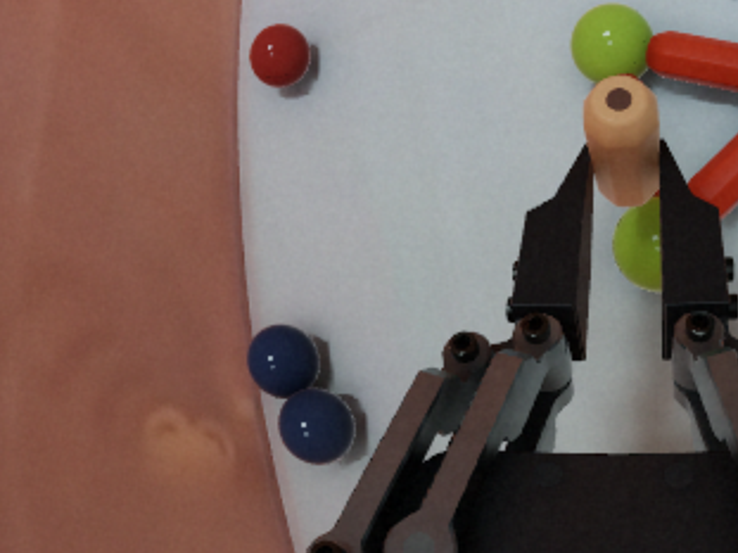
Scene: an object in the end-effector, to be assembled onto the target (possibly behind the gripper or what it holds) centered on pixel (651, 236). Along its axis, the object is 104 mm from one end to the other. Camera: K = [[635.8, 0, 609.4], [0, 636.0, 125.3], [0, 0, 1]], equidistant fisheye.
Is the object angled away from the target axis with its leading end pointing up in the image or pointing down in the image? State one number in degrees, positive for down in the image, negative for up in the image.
8

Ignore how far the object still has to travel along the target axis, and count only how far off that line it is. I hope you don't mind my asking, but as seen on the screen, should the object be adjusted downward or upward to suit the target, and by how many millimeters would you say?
Downward, 6 mm

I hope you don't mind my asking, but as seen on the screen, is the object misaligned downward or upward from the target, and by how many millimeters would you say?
Upward, 6 mm

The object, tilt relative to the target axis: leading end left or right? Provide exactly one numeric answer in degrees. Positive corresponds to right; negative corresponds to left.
-10

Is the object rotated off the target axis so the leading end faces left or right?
left
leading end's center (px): (633, 216)
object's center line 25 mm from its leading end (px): (629, 188)
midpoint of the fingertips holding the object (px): (626, 144)
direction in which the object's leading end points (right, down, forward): [0.08, 0.47, 0.88]

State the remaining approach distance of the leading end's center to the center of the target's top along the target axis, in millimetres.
Hard to tell at this size: roughly 0 to 7 mm. A closer look would settle it.
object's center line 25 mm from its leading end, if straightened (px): (614, 199)
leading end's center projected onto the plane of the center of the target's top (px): (635, 218)
